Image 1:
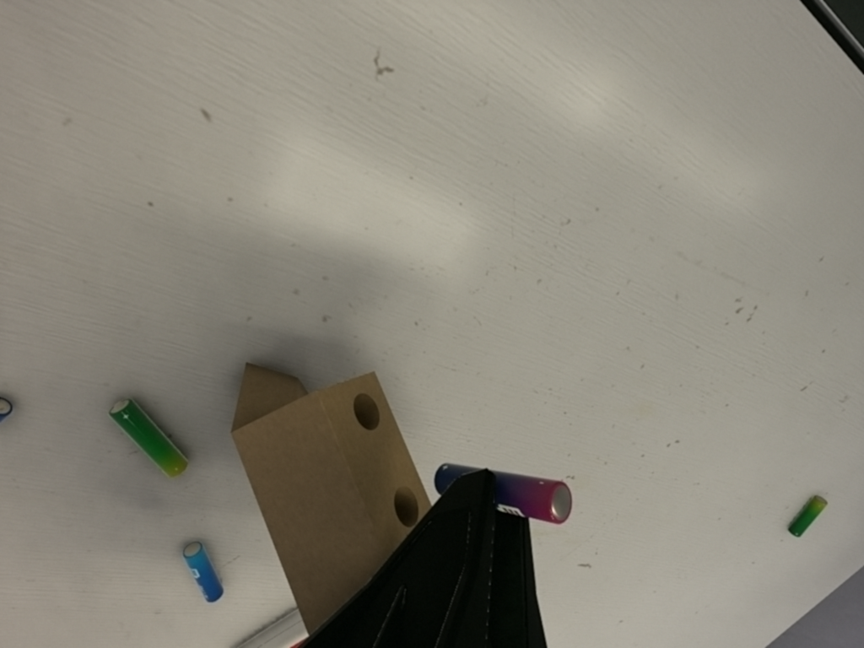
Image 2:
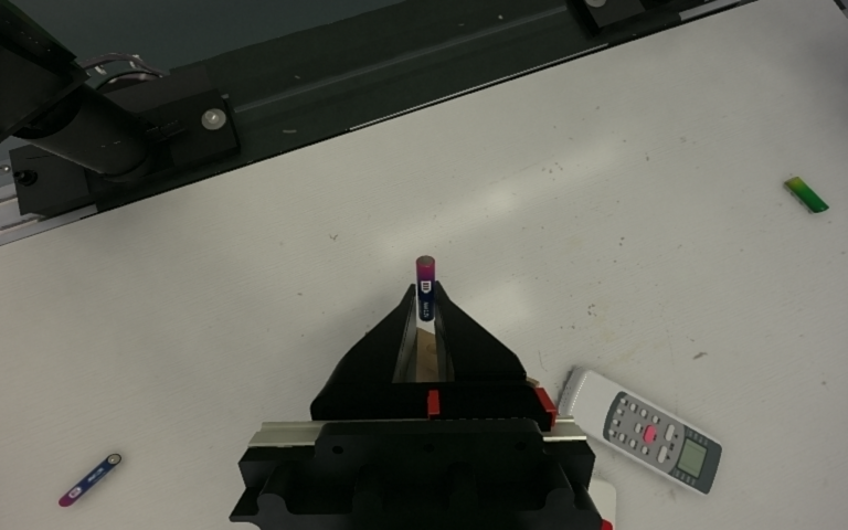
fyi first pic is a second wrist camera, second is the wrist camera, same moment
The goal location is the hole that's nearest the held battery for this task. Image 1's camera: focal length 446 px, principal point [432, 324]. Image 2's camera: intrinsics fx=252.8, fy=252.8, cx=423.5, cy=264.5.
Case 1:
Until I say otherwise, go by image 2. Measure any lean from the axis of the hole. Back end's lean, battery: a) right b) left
b
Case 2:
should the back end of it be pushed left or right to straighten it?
right
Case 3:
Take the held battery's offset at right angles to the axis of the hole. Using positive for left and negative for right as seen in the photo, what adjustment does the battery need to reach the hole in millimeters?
-7.9 mm
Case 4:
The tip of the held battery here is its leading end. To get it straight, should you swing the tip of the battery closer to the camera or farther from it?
closer
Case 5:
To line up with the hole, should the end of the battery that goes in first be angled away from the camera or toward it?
toward
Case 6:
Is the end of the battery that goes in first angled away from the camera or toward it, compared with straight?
away
